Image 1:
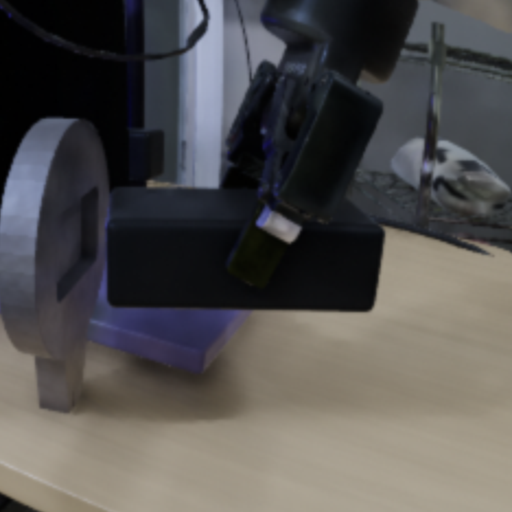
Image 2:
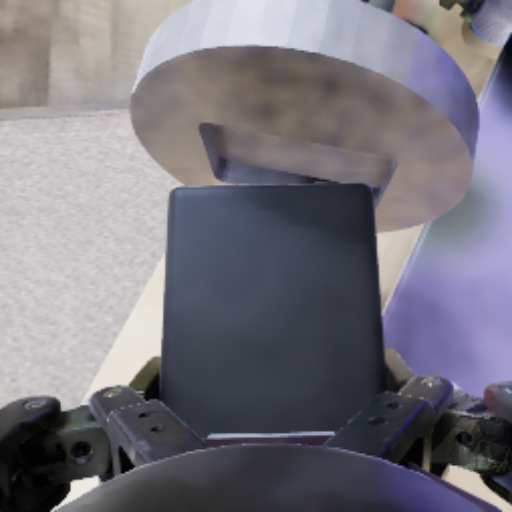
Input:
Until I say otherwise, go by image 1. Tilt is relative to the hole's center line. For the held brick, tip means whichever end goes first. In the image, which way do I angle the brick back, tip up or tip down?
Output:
Tip up
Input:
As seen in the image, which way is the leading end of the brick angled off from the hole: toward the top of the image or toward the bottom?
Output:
bottom
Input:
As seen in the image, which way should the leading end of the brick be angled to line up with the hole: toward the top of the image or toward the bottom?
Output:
top
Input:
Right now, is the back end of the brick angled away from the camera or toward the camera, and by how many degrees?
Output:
Away from the camera, 11 degrees
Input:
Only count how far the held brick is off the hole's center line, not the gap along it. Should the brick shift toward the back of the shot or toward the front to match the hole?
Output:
Toward the back
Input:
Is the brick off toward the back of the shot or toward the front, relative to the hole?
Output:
Toward the front
